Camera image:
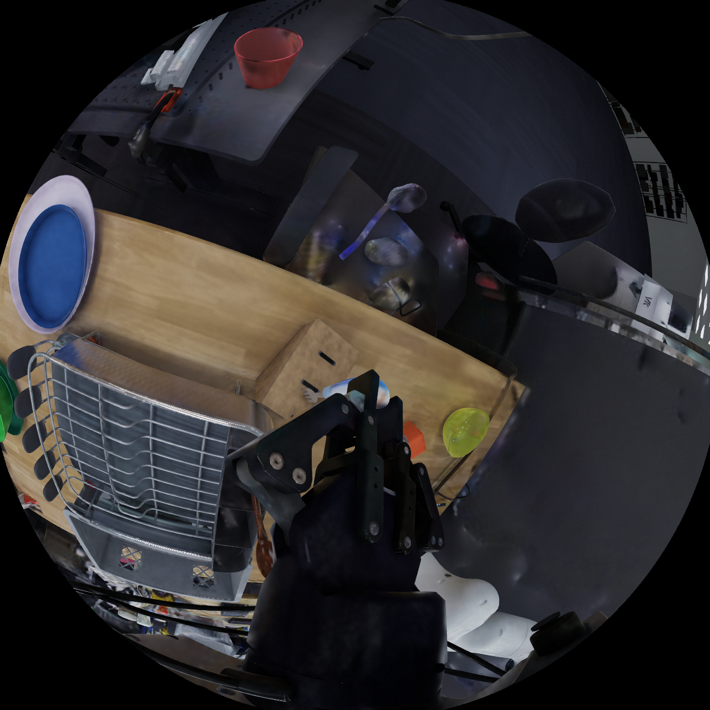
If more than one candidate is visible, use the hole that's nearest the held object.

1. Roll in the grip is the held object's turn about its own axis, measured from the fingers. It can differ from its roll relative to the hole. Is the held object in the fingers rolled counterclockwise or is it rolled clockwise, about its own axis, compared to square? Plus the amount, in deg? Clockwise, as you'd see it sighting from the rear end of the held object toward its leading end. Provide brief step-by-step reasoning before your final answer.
Across its leading end, its midline runs from x=301, y=388 to x=308, y=401
Square in the fingers, that would run from x=299, y=390 to x=310, y=399
So it's rolled about 21° clockwise
Final answer: Clockwise, 21°
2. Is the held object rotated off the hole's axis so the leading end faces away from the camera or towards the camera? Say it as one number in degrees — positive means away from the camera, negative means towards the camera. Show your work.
If it were straight, the held object would be seen about 20° from end-on
It's seen about 21° from end-on
Its rear end leans 21 - 20 = 1° away from the camera, so its leading end points towards the camera
Final answer: -1
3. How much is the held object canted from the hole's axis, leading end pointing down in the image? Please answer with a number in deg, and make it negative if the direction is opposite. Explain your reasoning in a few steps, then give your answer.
Leading end at x=304, y=395
50 mm back along its center line: x=323, y=394
If it were straight, that would be at x=322, y=395
The difference has a component of 0.2 px up in the image
At about 1.03 px/mm, that's 0.2 / 1.03 = 0.2 mm
Its rear end leans asin(0.2 / 50) = 0° that way
Final answer: 0
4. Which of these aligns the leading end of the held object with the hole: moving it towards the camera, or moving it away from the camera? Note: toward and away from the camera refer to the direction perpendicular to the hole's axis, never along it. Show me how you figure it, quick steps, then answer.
Leading end at x=304, y=395, hole at x=310, y=386
Gap along the axis ≈ 1.2 mm
Pushed straight in, it lands at x=304, y=395
Its miss has a component of 6.5 px towards the camera
Scale that way ≈ 0.81 px/mm
Offset = 6.5 / 0.81 = 8.0 mm
Final answer: Away
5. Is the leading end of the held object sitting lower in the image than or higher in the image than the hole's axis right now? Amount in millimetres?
Lower, 9.3 mm
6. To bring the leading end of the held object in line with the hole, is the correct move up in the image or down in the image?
Up
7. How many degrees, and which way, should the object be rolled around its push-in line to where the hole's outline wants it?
27° counterclockwise.
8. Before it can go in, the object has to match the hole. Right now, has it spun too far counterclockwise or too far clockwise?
clockwise
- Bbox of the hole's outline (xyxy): [302, 380, 317, 392]
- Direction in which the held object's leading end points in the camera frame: [-0.54, 0.15, 0.83]
